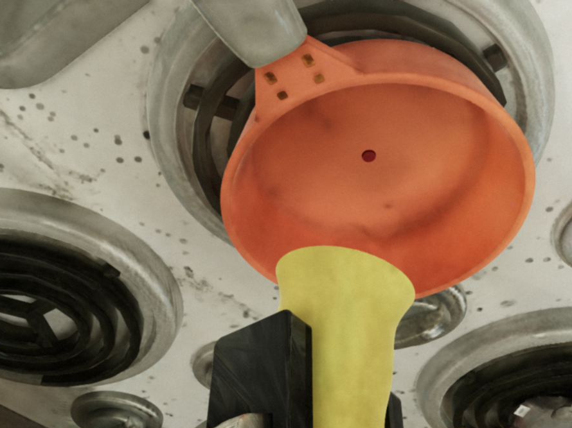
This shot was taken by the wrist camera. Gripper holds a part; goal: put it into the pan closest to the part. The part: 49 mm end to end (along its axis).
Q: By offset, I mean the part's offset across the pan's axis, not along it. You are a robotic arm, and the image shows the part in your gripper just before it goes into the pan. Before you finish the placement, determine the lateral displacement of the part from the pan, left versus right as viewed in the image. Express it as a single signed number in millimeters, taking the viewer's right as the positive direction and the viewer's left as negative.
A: -9.6 mm
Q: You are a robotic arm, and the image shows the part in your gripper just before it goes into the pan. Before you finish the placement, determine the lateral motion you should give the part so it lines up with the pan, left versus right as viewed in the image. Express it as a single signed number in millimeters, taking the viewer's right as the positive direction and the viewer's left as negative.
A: +9.6 mm
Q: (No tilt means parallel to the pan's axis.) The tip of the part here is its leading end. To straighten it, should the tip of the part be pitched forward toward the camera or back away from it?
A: The tip should be pitched back away from the camera.
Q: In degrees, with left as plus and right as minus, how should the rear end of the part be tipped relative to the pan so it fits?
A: -14°
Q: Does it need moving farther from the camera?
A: Yes.
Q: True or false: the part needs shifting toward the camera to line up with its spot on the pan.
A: False
